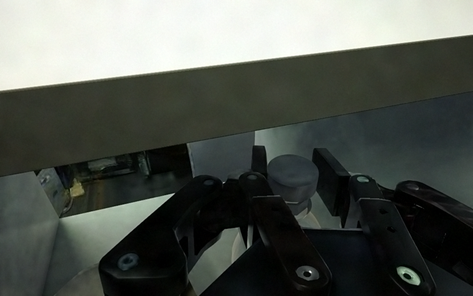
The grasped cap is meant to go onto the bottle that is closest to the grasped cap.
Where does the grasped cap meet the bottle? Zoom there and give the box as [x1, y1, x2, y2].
[220, 140, 320, 240]
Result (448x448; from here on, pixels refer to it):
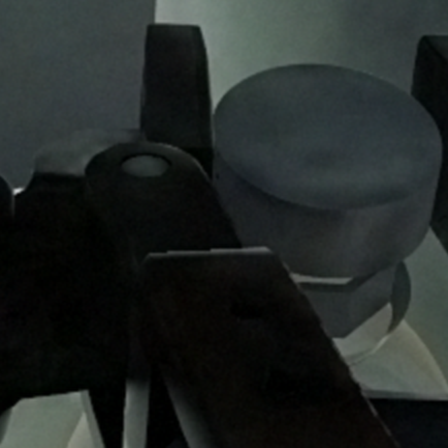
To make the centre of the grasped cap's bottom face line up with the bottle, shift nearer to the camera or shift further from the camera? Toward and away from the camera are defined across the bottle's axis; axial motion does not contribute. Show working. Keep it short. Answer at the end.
Lower end at (316, 199), bottle at (306, 228)
Gap along the axis ≈ 1.3 mm
Pushed straight on, it lands at (315, 206)
Its miss has a component of 22.7 px further from the camera
Scale that way ≈ 5.5 px/mm
Offset = 22.7 / 5.5 = 4.1 mm
=> Nearer
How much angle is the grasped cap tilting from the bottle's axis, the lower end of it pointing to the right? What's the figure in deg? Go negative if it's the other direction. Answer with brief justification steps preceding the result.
Lower end at (316, 199)
10 mm back along its center line: (325, 136)
If it were straight, that would be at (324, 137)
The difference has a component of 0.4 px to the right
At about 8.47 px/mm, that's 0.4 / 8.47 = 0.0 mm
Its rear end leans asin(0.0 / 10) = 0° that way
=> 0
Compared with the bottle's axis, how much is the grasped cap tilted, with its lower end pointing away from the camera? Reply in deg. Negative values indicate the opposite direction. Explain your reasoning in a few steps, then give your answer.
Lower end at (316, 199)
10 mm back along its center line: (325, 136)
If it were straight, that would be at (324, 137)
The difference has a component of 0.2 px further from the camera
At about 5.26 px/mm, that's 0.2 / 5.26 = 0.0 mm
Its rear end leans asin(0.0 / 10) = 0° that way
=> 0
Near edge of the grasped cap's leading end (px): (306, 278)
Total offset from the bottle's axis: 4.2 mm
